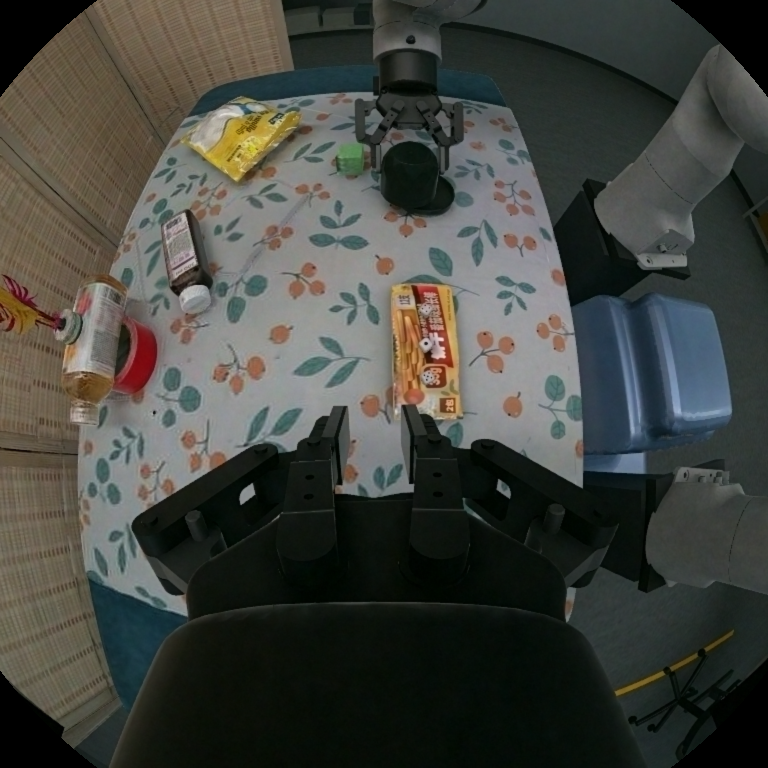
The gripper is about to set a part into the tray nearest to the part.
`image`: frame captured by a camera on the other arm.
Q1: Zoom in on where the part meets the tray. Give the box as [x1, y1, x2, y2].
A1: [340, 100, 490, 250]
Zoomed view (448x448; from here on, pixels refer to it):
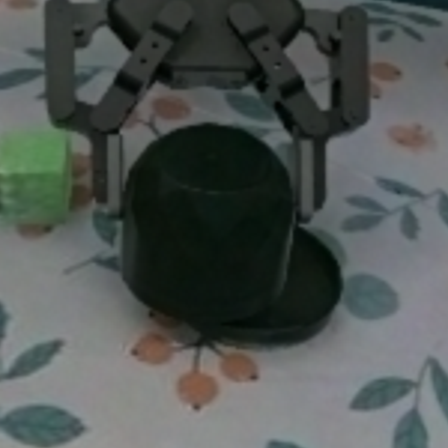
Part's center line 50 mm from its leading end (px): (211, 186)
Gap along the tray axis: 9.0 mm
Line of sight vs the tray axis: 45°
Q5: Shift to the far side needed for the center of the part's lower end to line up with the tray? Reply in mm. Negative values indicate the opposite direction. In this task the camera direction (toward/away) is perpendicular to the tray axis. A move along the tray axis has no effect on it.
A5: 9.9
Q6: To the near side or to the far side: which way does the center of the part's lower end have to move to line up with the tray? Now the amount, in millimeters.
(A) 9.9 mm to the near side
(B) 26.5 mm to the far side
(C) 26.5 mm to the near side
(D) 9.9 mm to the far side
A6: D
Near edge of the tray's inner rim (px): (248, 328)
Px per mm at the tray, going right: 2.1
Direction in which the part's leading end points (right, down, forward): [-0.01, 0.16, 0.99]
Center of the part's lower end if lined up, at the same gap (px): (257, 256)
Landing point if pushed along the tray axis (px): (201, 275)
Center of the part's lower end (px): (203, 262)
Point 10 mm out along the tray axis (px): (257, 254)
